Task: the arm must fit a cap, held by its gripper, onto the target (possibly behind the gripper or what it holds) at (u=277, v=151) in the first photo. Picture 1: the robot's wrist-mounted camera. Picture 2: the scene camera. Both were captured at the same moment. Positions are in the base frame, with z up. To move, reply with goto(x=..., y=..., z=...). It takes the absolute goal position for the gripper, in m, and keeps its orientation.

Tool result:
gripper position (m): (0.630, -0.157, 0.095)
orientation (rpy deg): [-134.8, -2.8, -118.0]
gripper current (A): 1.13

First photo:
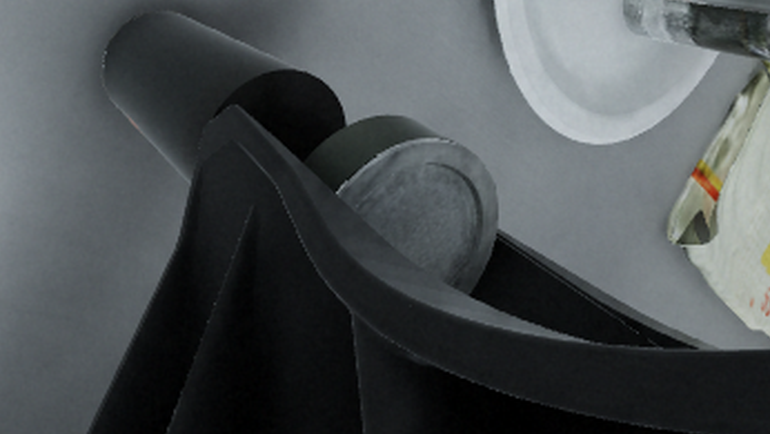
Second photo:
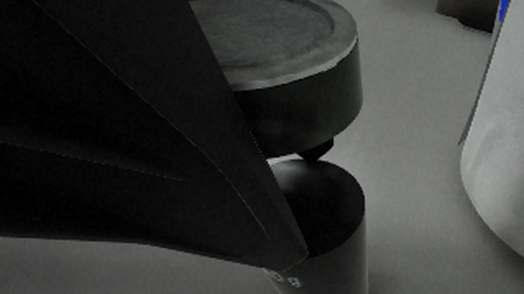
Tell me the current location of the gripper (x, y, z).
(0.630, -0.157, 0.095)
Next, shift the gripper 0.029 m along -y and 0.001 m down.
goto(x=0.630, y=-0.186, z=0.094)
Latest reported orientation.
[-134.8, -2.8, -118.0]
